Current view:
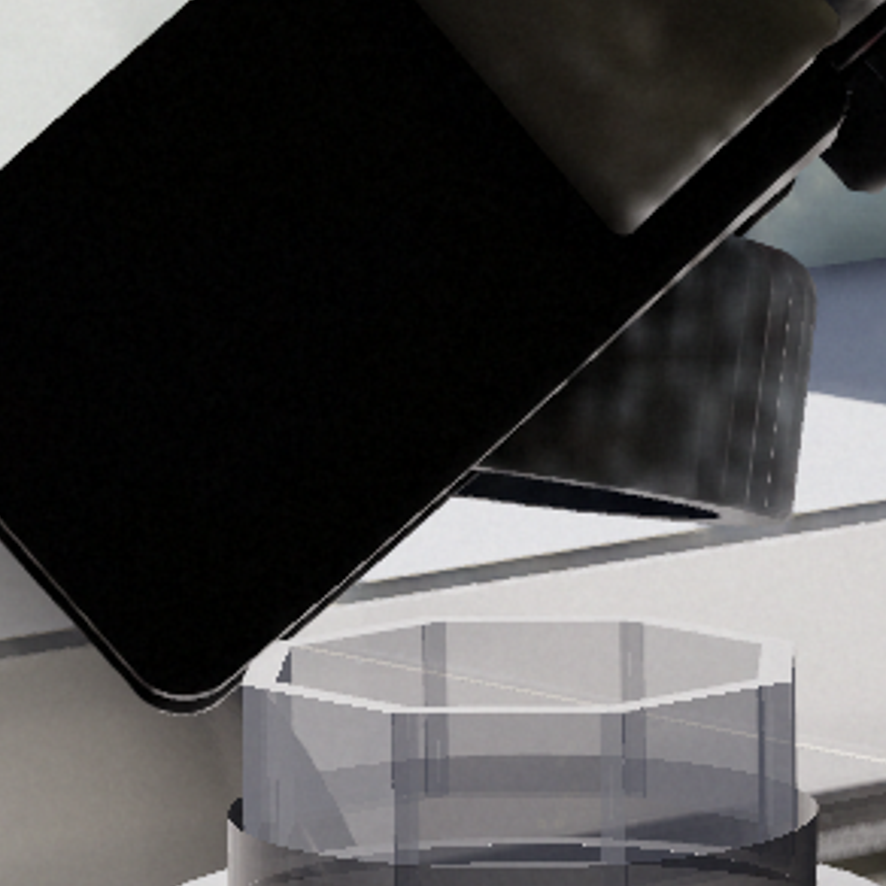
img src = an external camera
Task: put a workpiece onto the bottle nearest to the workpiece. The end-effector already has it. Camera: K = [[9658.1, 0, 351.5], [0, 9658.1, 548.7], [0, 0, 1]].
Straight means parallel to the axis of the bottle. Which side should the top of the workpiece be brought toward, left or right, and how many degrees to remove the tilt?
Left, 8°
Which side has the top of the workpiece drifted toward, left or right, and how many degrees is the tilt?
Right, 8°
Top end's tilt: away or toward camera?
away
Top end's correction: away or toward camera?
toward
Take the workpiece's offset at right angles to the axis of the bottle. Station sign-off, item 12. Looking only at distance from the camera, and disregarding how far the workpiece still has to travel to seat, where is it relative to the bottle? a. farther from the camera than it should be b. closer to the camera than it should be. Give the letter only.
a
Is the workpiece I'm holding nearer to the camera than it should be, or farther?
It's farther than it should be.
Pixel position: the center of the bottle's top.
(520, 660)
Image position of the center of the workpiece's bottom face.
(441, 479)
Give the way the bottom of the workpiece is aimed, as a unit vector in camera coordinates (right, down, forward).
[-0.13, 0.99, -0.04]
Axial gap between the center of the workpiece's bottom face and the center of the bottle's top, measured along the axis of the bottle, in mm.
7 mm
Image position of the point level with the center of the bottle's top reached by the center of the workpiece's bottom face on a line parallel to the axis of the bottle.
(443, 645)
